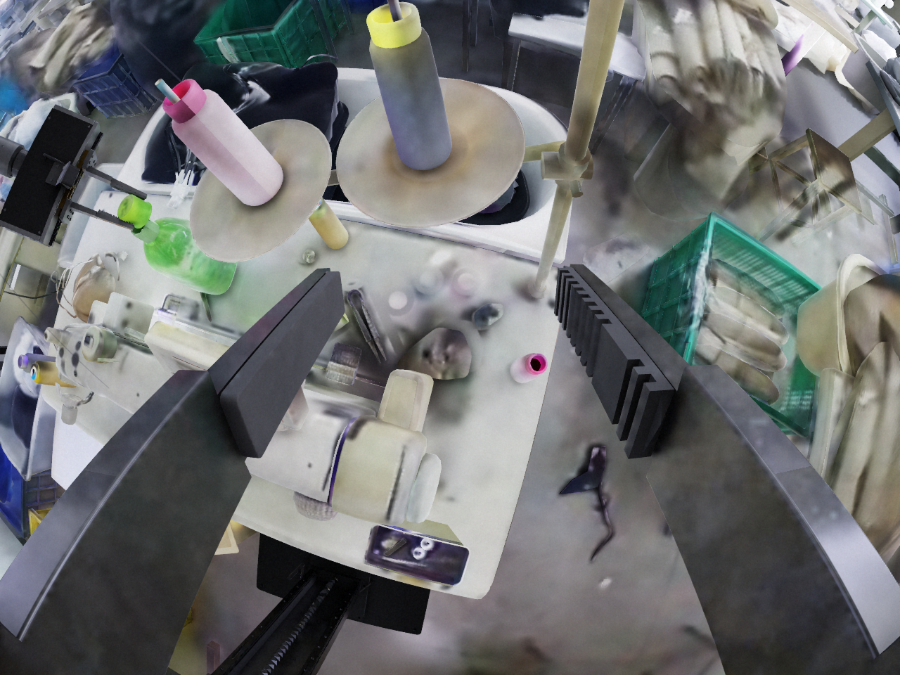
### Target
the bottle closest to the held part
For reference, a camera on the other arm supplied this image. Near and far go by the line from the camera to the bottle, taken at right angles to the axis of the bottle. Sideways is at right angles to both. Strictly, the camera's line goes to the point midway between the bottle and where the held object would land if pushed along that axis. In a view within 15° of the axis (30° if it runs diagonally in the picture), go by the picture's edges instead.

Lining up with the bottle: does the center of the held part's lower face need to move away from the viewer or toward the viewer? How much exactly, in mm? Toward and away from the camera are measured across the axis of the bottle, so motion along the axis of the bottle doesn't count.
Can't tell exactly from this view: probably between 7.0 mm toward and 4.0 mm away. A closer look or another angle would help.
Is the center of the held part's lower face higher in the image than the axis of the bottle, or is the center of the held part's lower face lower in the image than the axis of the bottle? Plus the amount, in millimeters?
Higher, 13.3 mm
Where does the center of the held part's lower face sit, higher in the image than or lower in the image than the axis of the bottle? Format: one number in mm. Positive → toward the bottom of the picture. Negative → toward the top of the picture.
-13.3
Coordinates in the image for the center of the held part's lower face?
(142, 215)
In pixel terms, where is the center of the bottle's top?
(138, 224)
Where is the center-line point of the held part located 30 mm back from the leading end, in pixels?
(128, 206)
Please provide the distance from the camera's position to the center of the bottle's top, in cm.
57.1 cm
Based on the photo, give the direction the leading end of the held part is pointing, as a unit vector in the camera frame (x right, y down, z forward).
[0.04, 0.16, 0.99]
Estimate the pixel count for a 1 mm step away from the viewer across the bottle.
0.4
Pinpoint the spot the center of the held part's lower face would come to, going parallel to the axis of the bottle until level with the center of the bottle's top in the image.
(144, 216)
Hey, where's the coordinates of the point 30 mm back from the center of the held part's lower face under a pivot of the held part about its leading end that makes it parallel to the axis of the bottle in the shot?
(128, 205)
